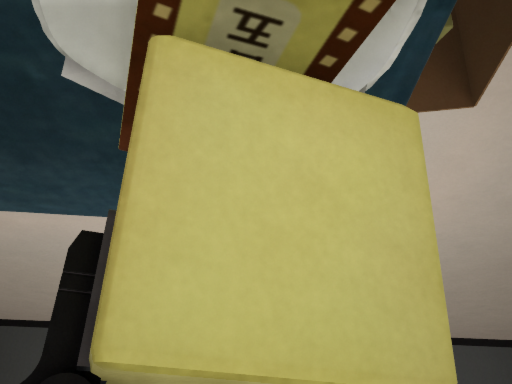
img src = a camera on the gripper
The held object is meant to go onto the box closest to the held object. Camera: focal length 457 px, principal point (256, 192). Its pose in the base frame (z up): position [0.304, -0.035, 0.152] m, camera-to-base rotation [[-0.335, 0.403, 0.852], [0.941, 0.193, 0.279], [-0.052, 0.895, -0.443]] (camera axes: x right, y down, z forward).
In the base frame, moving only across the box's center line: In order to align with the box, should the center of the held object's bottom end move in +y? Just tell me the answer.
no

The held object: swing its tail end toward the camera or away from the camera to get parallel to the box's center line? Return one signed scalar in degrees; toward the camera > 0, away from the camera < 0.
0

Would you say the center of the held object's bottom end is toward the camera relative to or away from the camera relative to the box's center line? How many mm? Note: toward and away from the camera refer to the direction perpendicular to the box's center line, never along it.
away, 5 mm

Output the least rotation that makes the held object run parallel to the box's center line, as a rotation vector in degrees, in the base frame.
[0, 0, 0]

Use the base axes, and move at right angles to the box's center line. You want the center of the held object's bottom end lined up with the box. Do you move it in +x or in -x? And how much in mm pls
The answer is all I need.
-x, 3 mm

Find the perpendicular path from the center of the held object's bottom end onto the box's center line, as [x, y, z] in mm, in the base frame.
[-2.6, -10.3, 0.0]

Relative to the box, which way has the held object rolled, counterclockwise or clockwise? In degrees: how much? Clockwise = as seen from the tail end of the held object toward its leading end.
counterclockwise, 1°

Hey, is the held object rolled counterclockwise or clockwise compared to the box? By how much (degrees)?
counterclockwise, 1°

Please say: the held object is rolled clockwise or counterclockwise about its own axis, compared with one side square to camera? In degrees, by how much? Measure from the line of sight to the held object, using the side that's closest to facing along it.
clockwise, 16°

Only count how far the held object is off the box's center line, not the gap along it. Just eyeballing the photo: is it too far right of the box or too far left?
It's too far right.

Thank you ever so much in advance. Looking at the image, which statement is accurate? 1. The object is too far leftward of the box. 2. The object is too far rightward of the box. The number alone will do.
2

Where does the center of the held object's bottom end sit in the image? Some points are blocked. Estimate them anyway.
(251, 143)

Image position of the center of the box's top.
(227, 80)

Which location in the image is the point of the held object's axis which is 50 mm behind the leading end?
(240, 304)

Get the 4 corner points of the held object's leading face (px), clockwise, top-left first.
(156, 27), (419, 103), (304, 207), (128, 172)

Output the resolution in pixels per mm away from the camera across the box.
2.1

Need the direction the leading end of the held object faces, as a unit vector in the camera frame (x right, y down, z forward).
[0.05, -0.89, 0.45]

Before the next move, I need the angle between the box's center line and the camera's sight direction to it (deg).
50°

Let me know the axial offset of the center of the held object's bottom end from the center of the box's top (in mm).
19 mm

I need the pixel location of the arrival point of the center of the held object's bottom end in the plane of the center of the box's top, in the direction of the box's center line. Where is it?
(254, 93)

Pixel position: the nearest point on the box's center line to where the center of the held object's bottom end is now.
(222, 131)

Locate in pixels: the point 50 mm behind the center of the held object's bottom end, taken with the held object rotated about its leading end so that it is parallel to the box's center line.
(241, 304)
